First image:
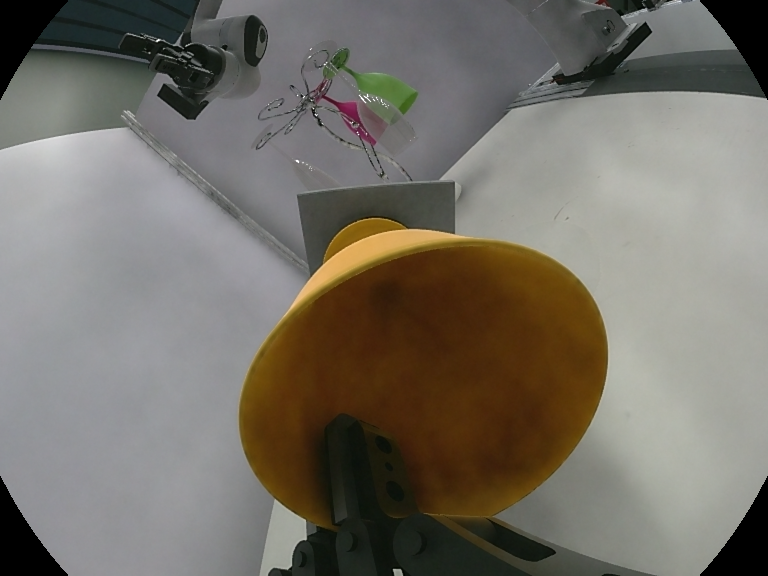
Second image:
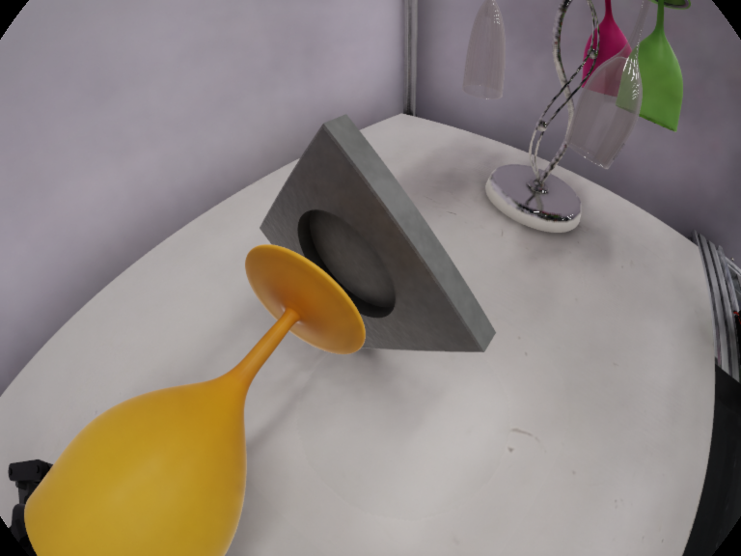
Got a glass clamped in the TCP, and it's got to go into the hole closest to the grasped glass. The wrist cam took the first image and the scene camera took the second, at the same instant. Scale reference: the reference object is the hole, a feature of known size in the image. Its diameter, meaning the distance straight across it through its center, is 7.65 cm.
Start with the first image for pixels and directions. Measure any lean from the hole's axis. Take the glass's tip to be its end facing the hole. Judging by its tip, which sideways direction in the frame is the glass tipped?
Left

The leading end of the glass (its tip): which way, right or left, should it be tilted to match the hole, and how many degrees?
Right, 5°

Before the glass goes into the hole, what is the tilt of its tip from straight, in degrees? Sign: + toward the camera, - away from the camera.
-11°

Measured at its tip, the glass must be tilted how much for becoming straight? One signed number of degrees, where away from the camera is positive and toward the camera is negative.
-11°

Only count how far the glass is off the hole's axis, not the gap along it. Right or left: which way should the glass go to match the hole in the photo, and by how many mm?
Right, 1 mm

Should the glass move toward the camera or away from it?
away

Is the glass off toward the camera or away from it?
toward

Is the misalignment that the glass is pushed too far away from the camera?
No
